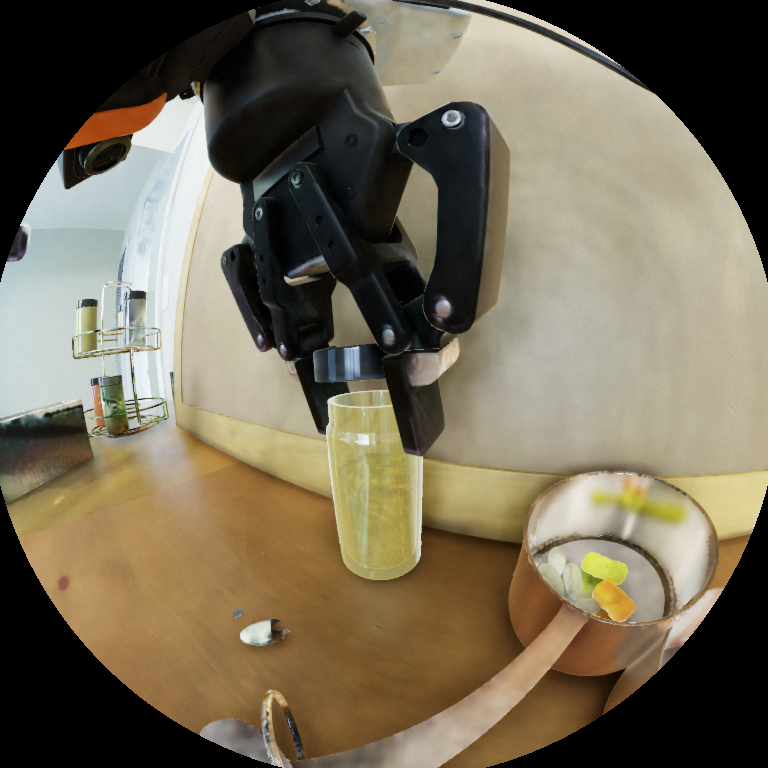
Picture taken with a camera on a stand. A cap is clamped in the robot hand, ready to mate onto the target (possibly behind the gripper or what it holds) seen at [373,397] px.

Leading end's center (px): (368, 376)
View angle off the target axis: 79.4 degrees
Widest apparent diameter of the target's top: 91 px
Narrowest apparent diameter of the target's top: 17 px
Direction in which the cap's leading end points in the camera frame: [0.07, 0.99, 0.08]
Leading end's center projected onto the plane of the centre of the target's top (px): (369, 398)
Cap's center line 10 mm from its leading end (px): (367, 352)
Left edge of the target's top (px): (327, 399)
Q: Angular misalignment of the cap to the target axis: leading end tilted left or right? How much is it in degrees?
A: Right, 2.0 degrees
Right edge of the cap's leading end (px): (421, 372)
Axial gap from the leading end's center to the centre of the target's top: 9 mm
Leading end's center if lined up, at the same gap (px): (372, 376)
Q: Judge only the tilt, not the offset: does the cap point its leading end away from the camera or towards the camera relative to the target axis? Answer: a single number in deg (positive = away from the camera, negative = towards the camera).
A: -3.2
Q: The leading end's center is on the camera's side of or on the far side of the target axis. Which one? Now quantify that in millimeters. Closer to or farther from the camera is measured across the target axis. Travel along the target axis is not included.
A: Hard to tell from this view: probably between 8 mm to the camera's side and 2 mm to the far side. I'd look again from closer, or from another side.
